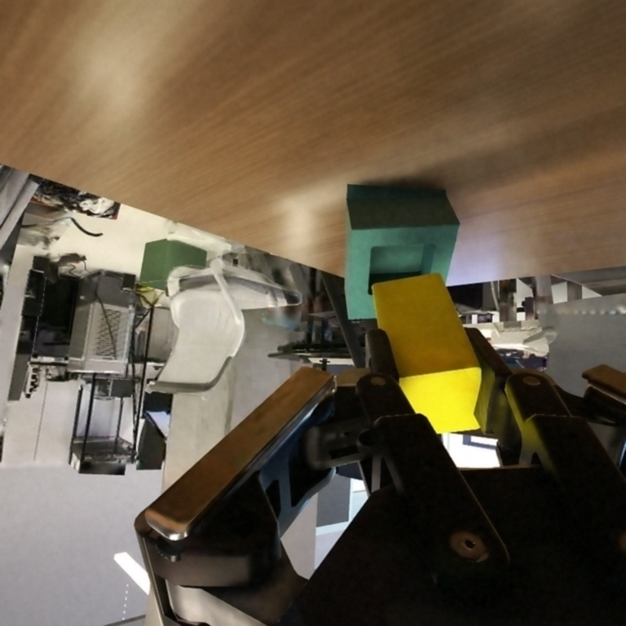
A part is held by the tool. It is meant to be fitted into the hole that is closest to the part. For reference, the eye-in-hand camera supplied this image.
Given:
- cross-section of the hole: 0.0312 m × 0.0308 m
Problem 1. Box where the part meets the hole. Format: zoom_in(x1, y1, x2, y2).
zoom_in(270, 140, 610, 480)
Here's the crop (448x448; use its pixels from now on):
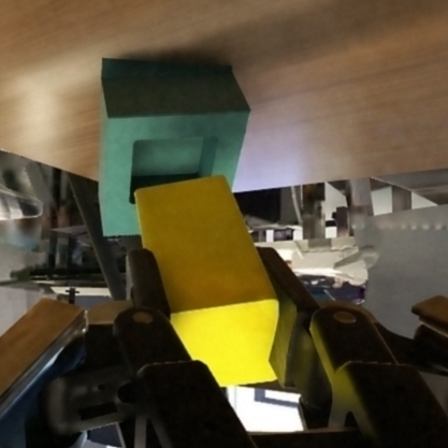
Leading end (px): (183, 218)
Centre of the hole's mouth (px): (171, 171)
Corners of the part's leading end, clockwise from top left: (133, 188), (225, 173), (229, 246), (145, 259)
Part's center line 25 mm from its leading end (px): (196, 265)
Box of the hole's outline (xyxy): [128, 136, 219, 204]
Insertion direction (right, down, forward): [-0.03, -0.70, 0.71]
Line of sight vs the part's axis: 36°
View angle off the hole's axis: 41°
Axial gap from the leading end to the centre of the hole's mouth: 30 mm
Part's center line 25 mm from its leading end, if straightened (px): (198, 275)
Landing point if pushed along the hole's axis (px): (167, 162)

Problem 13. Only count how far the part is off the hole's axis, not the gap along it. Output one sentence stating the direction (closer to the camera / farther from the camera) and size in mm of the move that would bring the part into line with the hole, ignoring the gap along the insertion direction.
Move it 5 mm farther from the camera.

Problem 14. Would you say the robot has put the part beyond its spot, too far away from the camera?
No

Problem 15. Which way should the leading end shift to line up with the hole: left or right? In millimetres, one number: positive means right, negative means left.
0

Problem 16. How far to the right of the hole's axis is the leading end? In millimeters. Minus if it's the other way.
0

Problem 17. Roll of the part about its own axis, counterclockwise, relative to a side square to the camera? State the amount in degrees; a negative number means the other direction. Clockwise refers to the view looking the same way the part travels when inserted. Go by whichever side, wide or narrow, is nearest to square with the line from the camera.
-8

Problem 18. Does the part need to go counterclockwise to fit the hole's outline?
No

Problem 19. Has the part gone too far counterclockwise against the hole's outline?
Yes

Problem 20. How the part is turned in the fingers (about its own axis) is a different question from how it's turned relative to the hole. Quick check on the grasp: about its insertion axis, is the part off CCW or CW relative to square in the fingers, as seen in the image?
CCW

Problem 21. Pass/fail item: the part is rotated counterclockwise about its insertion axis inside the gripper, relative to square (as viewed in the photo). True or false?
True

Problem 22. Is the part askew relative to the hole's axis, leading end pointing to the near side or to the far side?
Far side

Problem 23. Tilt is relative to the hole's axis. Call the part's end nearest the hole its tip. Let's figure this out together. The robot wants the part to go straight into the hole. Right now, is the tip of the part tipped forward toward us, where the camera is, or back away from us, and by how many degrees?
Back away from us, 10 degrees.
